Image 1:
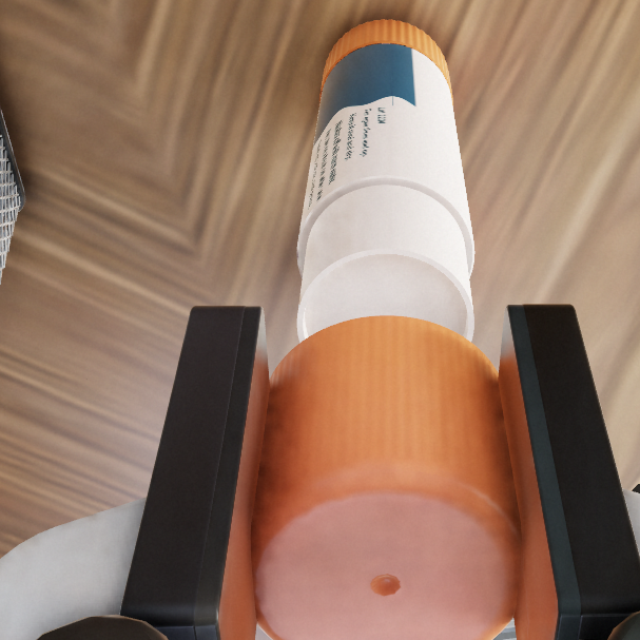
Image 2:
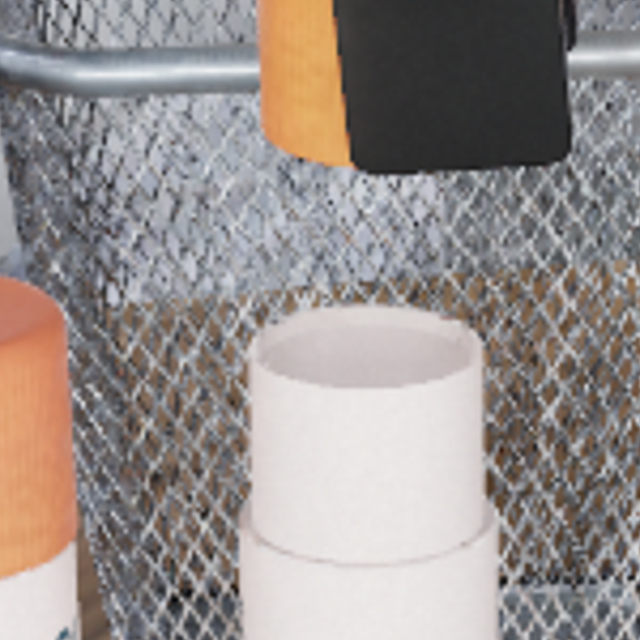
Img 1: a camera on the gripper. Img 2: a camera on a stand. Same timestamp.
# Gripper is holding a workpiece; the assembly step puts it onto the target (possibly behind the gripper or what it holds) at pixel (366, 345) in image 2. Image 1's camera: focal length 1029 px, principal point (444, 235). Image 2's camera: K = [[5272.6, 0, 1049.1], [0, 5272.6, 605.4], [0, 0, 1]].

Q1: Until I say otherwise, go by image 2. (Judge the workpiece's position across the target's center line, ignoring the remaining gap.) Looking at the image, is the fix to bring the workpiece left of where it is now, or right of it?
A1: The fix is to bring it left.
